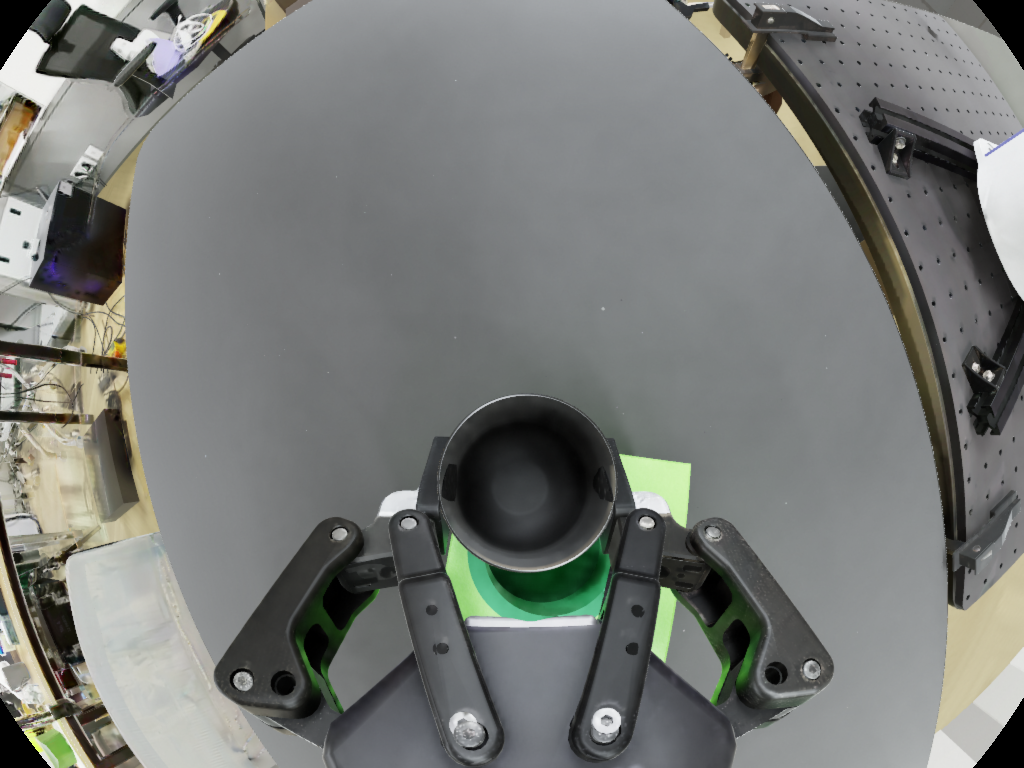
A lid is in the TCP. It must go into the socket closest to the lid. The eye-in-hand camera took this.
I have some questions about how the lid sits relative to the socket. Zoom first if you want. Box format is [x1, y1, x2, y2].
[380, 320, 770, 710]
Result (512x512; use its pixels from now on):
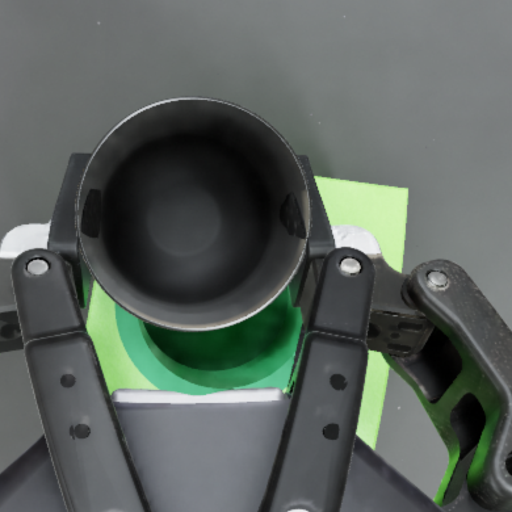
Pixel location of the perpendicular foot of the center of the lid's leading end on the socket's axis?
(227, 303)
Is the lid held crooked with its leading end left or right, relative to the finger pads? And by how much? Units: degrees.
Left, 1 degree
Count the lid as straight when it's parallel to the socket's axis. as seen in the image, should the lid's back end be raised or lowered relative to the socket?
it should be raised.
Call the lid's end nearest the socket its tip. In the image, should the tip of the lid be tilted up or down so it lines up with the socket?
down
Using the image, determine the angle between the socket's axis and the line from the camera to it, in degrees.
8 degrees
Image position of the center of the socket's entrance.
(226, 303)
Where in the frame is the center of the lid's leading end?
(183, 219)
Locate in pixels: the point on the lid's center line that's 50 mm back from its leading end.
(194, 213)
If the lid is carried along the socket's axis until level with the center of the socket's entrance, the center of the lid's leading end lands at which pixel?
(183, 220)
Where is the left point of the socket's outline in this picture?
(136, 303)
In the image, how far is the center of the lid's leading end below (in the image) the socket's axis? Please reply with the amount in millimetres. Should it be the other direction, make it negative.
-27.0
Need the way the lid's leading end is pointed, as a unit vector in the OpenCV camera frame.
[-0.03, 0.28, 0.96]
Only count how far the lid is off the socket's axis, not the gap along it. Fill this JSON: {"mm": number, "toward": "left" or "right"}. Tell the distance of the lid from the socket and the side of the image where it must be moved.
{"mm": 13.6, "toward": "right"}
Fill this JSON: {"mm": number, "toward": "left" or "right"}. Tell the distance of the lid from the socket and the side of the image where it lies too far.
{"mm": 13.6, "toward": "left"}
